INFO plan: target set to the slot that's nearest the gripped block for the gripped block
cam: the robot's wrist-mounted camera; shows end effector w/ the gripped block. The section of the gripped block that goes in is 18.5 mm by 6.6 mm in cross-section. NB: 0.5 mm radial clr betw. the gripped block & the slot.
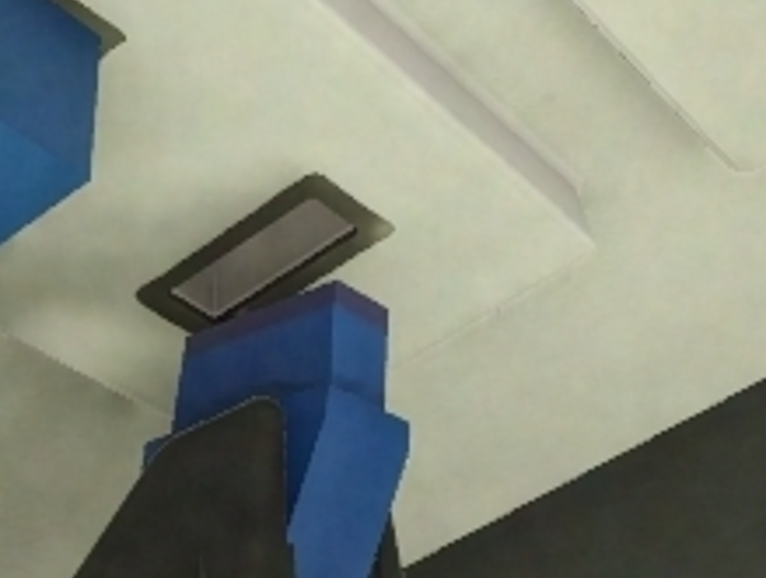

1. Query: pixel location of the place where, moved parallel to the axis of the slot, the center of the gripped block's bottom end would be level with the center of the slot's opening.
[271, 208]
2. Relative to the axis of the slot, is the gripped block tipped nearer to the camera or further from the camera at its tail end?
Further
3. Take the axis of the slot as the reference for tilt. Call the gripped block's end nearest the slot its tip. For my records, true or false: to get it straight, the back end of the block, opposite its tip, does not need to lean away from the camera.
True
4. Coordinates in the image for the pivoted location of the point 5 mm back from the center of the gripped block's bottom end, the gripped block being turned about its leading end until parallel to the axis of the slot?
[289, 372]
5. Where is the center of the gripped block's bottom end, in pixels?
[284, 323]
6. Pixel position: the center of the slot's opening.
[261, 263]
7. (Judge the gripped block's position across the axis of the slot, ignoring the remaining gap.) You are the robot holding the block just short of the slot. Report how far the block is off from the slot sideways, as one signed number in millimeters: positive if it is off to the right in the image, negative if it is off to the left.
+1 mm
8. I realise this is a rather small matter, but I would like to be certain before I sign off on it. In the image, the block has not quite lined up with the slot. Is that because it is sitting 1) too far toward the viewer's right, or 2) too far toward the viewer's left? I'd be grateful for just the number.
1
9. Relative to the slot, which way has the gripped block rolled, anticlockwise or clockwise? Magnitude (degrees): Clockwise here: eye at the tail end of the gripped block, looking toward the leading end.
4 degrees anticlockwise
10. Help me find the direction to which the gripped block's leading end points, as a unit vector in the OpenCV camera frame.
[0.06, -0.77, 0.64]
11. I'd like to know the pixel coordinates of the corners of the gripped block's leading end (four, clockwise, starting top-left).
[184, 336], [336, 278], [390, 308], [237, 362]
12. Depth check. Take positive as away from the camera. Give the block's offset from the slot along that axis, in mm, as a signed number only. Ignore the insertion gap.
-8
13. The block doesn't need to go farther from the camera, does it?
Yes, it does.
